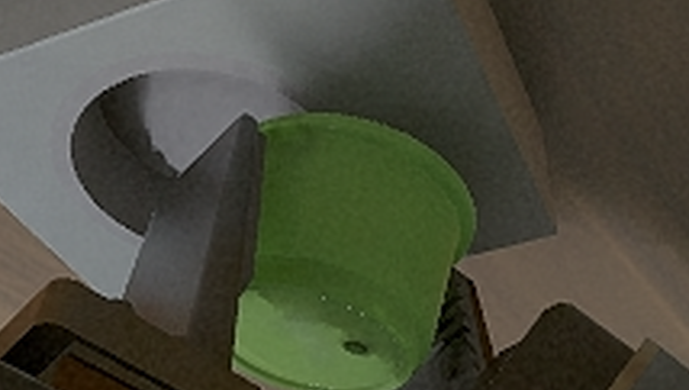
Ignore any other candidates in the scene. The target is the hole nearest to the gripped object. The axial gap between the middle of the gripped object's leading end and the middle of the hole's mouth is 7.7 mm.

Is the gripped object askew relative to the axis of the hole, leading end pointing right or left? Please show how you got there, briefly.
Leading end at (347, 201)
30 mm back along its center line: (307, 340)
If it were straight, that would be at (337, 336)
The difference has a component of 28.0 px left
At about 5.93 px/mm, that's 28.0 / 5.93 = 4.7 mm
Its tail end leans asin(4.7 / 30) = 9° that way, so its leading end points right
Answer: Right
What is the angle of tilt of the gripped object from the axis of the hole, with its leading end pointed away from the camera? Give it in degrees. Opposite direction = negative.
-6
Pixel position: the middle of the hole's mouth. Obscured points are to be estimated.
(207, 171)
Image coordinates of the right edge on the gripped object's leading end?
(471, 236)
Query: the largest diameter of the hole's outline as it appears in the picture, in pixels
273
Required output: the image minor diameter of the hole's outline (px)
181
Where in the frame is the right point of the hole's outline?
(339, 190)
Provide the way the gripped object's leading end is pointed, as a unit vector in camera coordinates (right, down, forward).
[0.17, -0.71, 0.68]
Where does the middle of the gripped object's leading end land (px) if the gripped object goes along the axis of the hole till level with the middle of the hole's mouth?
(349, 172)
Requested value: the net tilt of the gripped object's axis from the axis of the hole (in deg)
11
